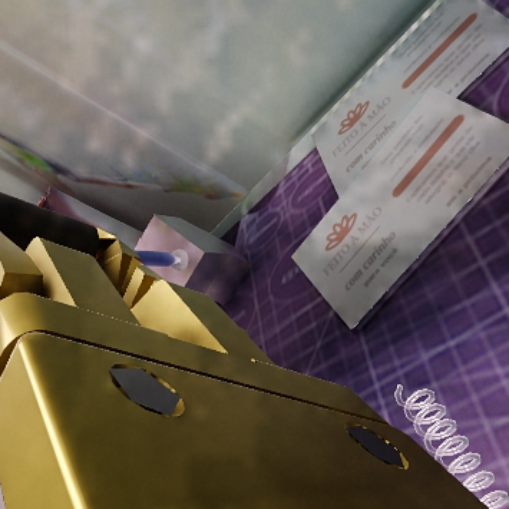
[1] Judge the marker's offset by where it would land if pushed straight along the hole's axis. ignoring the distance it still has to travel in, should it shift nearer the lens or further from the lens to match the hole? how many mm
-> further from the lens, 1.6 mm

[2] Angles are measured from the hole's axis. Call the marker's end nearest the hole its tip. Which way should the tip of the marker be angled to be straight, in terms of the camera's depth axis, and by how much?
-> Toward the camera, 4°
